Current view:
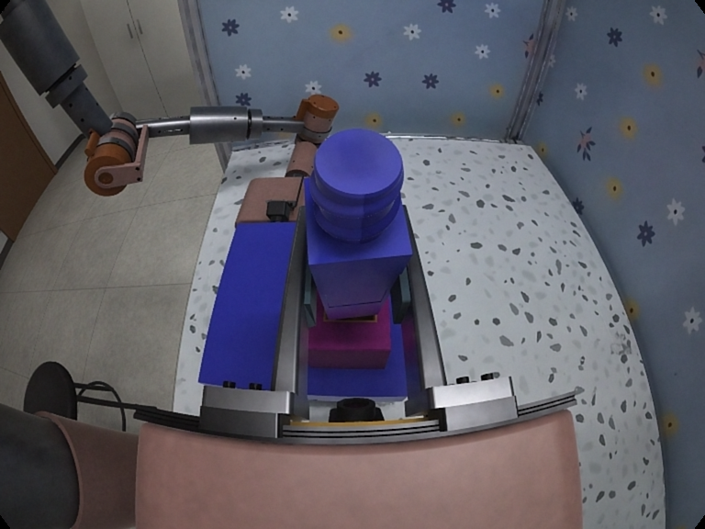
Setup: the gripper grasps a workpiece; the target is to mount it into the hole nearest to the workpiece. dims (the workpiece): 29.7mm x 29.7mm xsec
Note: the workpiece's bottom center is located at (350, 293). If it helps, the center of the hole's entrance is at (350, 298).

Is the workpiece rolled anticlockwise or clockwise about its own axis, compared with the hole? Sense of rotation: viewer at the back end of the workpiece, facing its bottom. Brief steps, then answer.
Across its bottom, its midline runs from (326, 296) to (374, 291)
Matched to the hole, that would run from (326, 292) to (374, 294)
So it's rolled about 8° anticlockwise
Answer: anticlockwise
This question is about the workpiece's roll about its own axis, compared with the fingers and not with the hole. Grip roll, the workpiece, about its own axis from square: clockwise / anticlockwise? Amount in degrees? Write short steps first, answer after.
Across its bottom, its midline runs from (326, 296) to (374, 291)
Square in the fingers, that would run from (326, 294) to (374, 293)
So it's rolled about 5° anticlockwise
Answer: 5 deg anticlockwise
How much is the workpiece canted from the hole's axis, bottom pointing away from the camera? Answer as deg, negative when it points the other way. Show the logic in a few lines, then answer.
If it were straight, the workpiece would be seen about 28° from end-on
It's seen about 14° from end-on
Its back end leans 28 - 14 = 14° nearer to the camera, so its bottom points further from the camera
Answer: 14
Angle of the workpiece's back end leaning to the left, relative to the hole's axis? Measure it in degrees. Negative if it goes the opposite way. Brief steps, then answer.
Bottom at (350, 293)
50 mm back along its center line: (352, 267)
If it were straight, that would be at (347, 244)
The difference has a component of 3.0 px to the right
At about 2.16 px/mm, that's 3.0 / 2.16 = 1.4 mm
Its back end leans asin(1.4 / 50) = 2° that way, so its bottom points to the left
Answer: -2
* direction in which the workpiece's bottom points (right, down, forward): [-0.02, 0.33, 0.94]
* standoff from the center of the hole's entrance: 6.2 mm
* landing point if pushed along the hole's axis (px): (350, 298)
